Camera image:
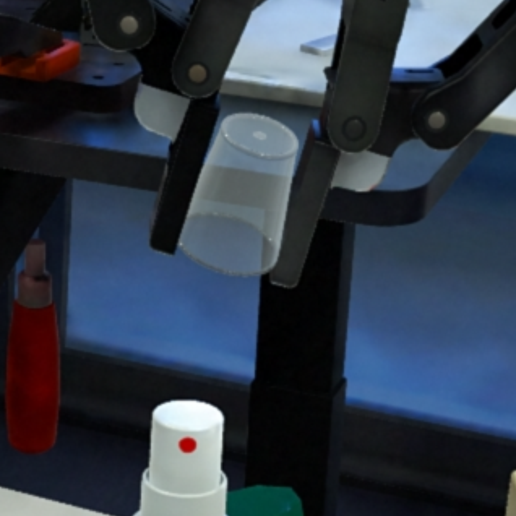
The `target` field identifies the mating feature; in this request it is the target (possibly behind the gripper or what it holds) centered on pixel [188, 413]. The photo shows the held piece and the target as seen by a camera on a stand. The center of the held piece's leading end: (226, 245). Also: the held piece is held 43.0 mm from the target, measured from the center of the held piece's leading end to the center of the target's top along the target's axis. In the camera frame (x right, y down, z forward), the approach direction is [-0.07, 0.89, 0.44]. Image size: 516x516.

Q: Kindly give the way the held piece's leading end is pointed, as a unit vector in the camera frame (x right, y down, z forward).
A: [-0.27, 0.75, 0.61]

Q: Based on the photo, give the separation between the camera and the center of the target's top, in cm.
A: 49.7 cm

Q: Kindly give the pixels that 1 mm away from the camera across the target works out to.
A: 1.7

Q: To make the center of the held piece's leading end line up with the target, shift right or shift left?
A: left

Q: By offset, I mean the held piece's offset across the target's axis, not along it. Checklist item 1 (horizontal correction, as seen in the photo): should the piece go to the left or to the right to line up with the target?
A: Left

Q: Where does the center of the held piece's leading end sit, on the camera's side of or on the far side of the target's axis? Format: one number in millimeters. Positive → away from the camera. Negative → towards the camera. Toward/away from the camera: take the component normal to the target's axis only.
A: 5

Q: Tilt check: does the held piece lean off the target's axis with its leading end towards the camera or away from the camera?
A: away

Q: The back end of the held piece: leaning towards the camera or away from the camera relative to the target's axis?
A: towards
